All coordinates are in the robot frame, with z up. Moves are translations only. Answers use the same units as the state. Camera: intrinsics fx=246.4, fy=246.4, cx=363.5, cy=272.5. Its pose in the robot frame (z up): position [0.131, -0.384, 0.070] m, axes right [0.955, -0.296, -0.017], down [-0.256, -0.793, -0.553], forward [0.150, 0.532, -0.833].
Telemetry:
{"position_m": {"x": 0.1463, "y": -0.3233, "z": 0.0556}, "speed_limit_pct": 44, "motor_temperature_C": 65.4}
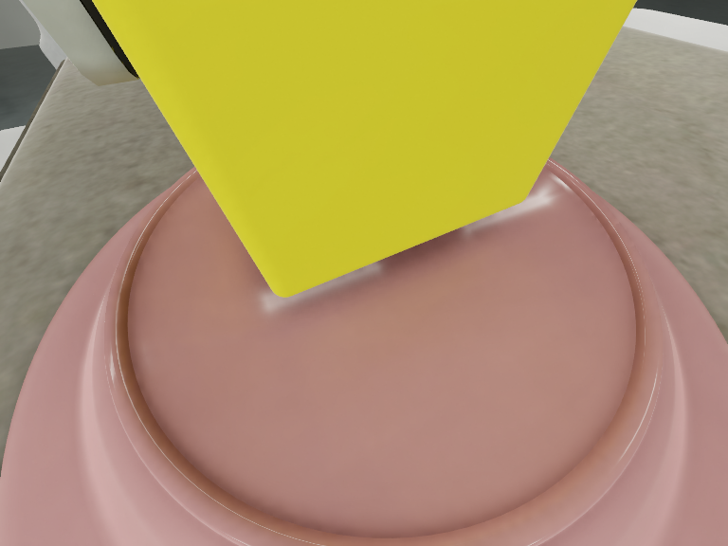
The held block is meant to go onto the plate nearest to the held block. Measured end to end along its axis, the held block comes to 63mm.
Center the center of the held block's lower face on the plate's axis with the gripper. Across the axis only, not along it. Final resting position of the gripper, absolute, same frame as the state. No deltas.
{"x": 0.1467, "y": -0.3364, "z": 0.0556}
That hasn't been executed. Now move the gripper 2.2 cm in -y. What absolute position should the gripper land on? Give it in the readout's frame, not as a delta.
{"x": 0.1463, "y": -0.3453, "z": 0.0556}
